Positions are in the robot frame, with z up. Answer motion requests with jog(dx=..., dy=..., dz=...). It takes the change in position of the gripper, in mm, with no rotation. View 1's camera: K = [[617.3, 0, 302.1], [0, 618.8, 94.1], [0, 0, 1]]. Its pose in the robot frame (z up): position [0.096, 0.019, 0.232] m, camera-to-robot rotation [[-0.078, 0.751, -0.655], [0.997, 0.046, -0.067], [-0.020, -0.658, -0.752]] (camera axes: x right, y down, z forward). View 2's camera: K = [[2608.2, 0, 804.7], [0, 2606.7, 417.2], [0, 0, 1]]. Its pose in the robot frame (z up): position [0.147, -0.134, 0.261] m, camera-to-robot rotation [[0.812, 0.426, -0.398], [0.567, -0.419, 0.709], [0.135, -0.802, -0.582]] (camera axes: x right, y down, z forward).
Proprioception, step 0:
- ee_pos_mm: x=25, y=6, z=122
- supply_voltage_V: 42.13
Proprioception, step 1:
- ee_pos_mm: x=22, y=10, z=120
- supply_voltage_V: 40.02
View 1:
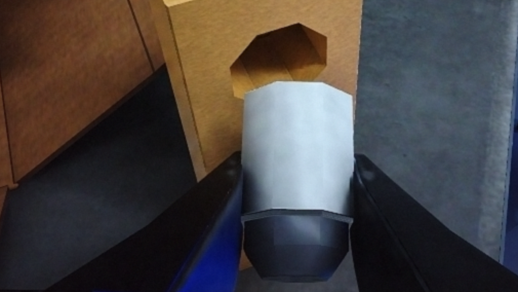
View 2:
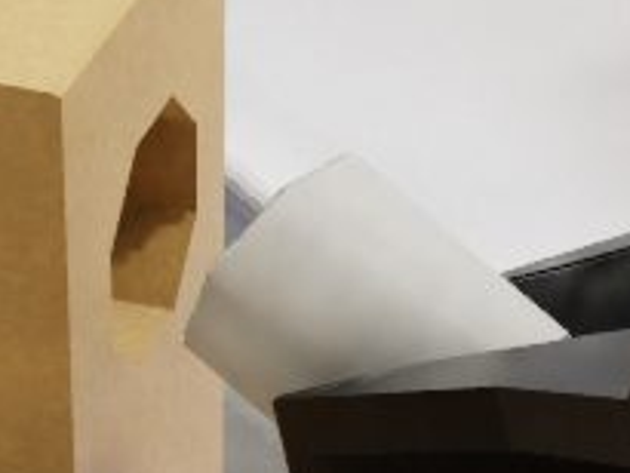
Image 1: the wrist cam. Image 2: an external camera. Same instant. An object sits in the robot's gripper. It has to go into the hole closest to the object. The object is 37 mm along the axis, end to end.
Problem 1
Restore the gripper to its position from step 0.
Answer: jog(dx=3, dy=-4, dz=2)
